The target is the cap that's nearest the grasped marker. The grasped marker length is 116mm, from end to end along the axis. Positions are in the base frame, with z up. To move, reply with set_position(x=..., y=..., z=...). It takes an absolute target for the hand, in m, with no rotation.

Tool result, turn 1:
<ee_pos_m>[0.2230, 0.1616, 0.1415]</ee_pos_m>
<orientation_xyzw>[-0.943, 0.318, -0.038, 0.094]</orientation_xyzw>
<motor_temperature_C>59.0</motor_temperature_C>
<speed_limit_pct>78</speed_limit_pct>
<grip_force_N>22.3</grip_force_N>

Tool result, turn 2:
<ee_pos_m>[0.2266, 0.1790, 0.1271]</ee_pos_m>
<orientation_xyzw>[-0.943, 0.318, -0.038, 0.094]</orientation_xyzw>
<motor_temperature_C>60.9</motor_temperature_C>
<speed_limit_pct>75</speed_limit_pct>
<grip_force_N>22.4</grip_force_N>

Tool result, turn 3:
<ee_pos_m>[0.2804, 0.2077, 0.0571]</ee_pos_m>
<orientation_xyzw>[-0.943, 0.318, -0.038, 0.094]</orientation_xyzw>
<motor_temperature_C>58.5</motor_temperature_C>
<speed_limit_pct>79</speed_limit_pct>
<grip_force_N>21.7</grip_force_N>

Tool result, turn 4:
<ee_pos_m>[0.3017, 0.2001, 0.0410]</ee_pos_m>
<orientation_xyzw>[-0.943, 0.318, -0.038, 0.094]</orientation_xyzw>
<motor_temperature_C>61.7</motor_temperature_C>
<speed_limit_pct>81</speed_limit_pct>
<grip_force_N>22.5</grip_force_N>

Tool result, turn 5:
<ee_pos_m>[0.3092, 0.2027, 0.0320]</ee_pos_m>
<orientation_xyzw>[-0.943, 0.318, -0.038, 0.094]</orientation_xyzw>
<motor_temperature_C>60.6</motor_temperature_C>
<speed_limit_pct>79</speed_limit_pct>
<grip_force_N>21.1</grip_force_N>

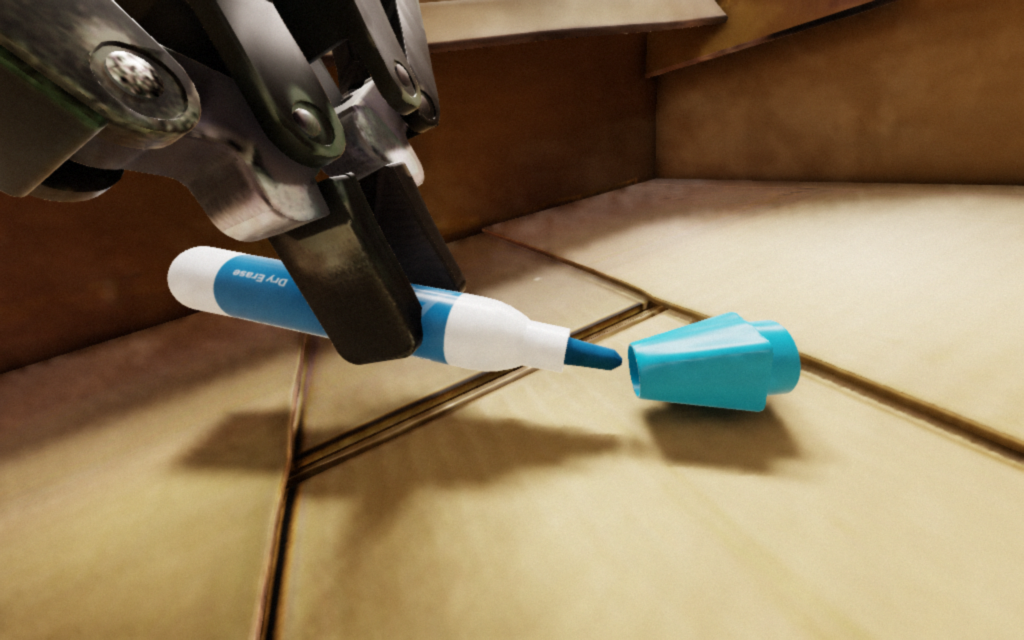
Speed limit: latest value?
79%
